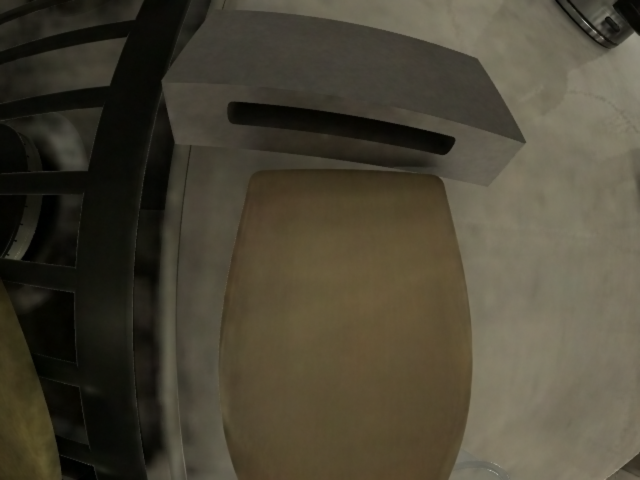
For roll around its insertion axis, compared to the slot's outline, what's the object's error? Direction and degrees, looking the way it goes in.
Counterclockwise 11°
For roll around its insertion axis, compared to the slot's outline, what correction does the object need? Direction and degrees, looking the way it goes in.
Clockwise 11°
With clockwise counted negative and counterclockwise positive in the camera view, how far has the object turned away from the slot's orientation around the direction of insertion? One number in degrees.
+11°
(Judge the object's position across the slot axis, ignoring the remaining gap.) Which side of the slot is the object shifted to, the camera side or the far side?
The far side, 16 mm.
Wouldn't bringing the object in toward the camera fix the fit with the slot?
Yes
